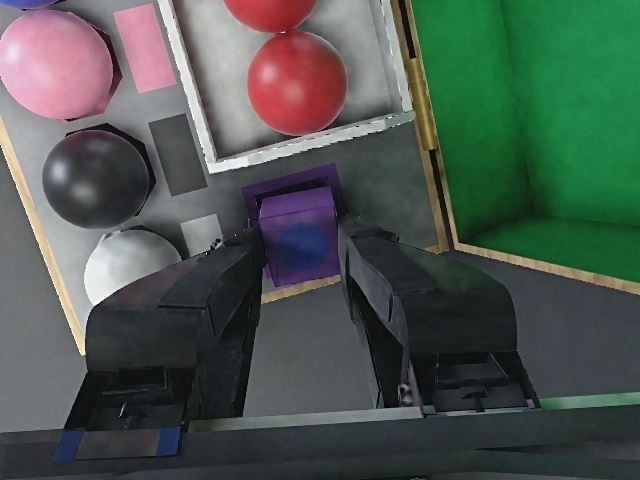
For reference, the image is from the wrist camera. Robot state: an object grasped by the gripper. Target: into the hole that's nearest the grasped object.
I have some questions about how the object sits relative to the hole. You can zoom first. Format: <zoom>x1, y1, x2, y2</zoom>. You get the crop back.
<zoom>230, 140, 390, 300</zoom>
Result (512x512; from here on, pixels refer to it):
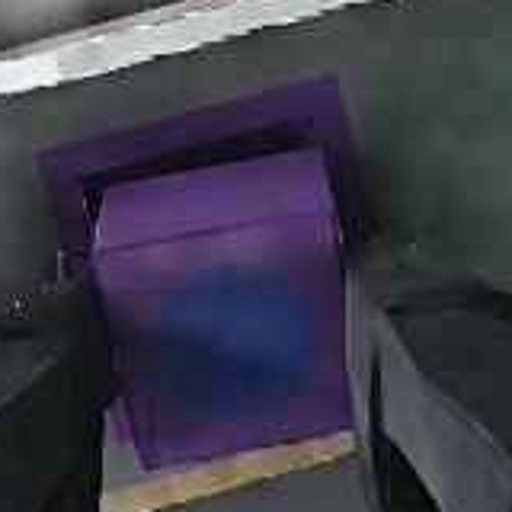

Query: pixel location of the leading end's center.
[232, 268]

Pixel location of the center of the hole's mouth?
[225, 261]

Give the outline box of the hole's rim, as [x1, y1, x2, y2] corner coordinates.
[76, 115, 368, 405]

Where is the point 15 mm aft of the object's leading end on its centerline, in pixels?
[234, 317]

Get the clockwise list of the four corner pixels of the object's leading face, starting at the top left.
[102, 185], [319, 144], [356, 348], [148, 386]

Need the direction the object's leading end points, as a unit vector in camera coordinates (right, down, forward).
[-0.04, -0.34, 0.94]

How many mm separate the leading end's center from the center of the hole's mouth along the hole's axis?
Unclear from nearly end-on: roughly 0 to 13 mm. A look from the side would settle it.

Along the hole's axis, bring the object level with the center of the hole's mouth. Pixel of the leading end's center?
[227, 260]

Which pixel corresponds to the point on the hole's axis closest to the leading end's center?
[230, 269]

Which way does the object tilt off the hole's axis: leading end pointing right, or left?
right

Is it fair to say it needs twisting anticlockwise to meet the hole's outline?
Yes

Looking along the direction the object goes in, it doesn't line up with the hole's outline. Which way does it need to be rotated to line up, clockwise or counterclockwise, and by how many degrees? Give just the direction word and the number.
counterclockwise 2

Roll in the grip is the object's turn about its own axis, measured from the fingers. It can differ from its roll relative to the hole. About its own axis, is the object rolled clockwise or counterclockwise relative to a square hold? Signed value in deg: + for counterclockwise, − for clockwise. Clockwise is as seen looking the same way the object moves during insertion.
+8

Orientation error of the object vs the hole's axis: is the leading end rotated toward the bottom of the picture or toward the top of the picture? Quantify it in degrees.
8° up

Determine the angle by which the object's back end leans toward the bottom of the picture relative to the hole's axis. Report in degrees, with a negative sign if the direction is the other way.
+8
